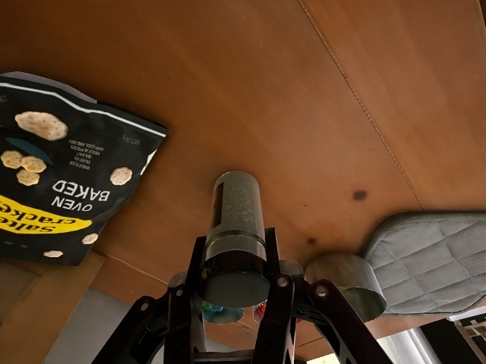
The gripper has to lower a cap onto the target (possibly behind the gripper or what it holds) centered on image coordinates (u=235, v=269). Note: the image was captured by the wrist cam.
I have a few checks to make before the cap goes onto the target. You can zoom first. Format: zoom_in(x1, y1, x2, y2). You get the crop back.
zoom_in(190, 220, 310, 340)
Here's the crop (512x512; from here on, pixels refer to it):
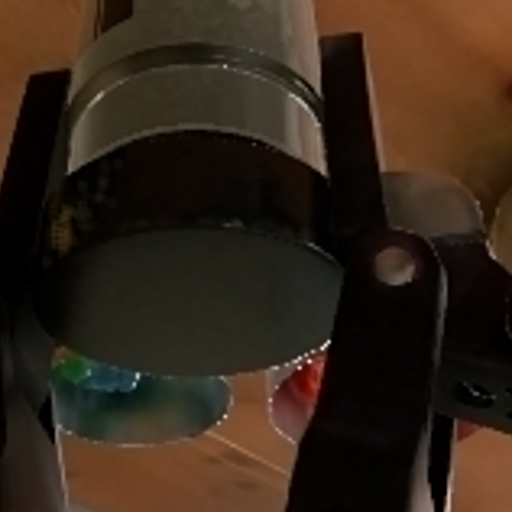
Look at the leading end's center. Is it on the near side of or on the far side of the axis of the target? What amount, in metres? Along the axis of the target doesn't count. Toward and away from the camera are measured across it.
Near side, 0.003 m
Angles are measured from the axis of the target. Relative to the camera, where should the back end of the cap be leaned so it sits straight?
Toward the camera
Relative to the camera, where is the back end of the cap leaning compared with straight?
Away from the camera
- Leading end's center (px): [195, 225]
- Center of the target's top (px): [196, 211]
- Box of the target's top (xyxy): [63, 124, 328, 285]
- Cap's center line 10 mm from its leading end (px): [195, 293]
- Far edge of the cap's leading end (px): [194, 299]
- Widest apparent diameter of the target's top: 264 px
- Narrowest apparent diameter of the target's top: 160 px
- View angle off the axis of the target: 55°
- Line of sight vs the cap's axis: 61°
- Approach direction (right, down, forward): [-0.01, -0.57, 0.82]
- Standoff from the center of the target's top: 0.004 m
